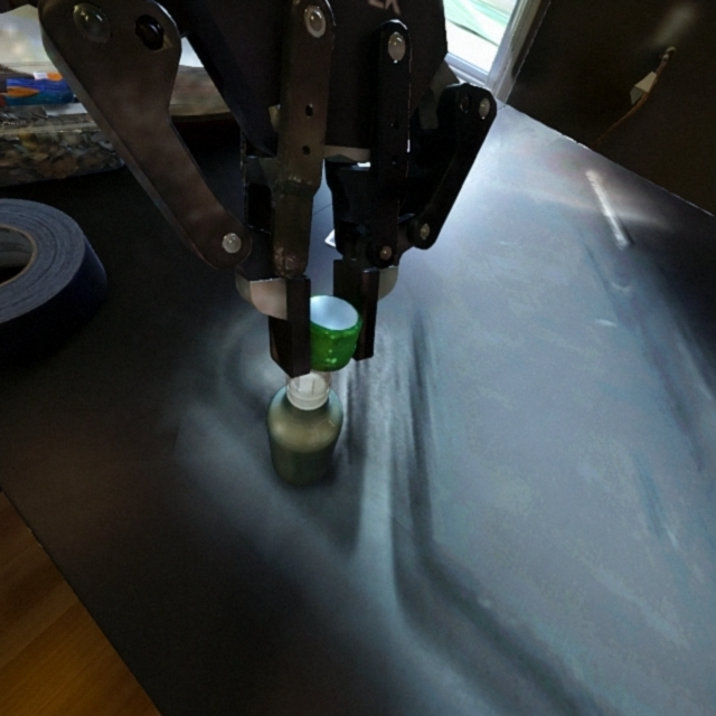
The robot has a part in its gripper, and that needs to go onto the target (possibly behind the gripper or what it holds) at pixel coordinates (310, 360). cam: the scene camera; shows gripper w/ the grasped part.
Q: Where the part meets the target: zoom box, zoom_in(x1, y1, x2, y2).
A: zoom_in(230, 290, 380, 440)
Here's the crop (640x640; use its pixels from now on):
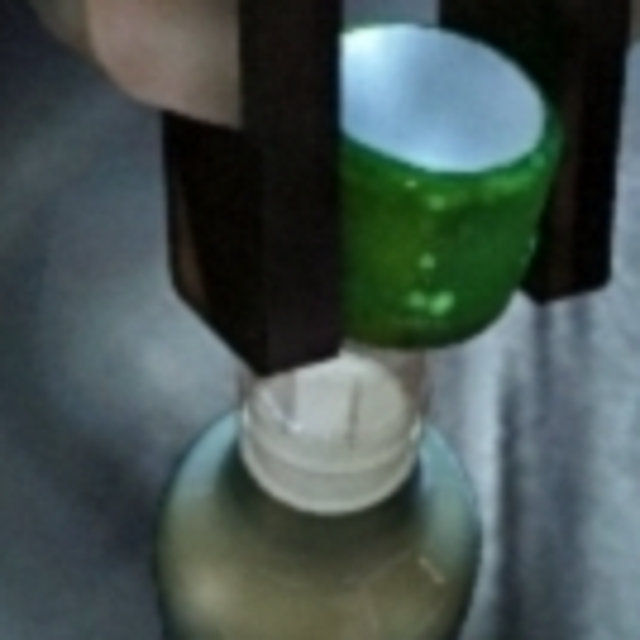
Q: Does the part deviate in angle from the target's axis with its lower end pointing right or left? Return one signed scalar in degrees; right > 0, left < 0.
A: -6
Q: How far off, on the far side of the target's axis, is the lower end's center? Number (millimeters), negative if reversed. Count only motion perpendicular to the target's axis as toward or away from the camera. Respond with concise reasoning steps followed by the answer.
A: Lower end at (387, 258), target at (342, 302)
Gap along the axis ≈ 21.8 mm
Pushed straight on, it lands at (372, 366)
Its miss has a component of 59.7 px to the near side
Scale that way ≈ 7.96 px/mm
Offset = 59.7 / 7.96 = 7.5 mm
Answer: -7.5
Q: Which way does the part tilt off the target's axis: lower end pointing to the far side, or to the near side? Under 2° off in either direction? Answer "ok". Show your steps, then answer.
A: Lower end at (387, 258)
10 mm back along its center line: (408, 179)
If it were straight, that would be at (395, 199)
The difference has a component of 23.1 px to the far side
At about 8.95 px/mm, that's 23.1 / 8.95 = 2.6 mm
Its back end leans asin(2.6 / 10) = 15° that way, so its lower end points to the near side
Answer: near side
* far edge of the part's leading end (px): (392, 174)
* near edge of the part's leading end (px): (381, 352)
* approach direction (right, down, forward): [-0.16, 0.52, 0.84]
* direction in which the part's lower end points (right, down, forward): [-0.26, 0.71, 0.66]
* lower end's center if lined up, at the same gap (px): (353, 189)
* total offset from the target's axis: 8.5 mm
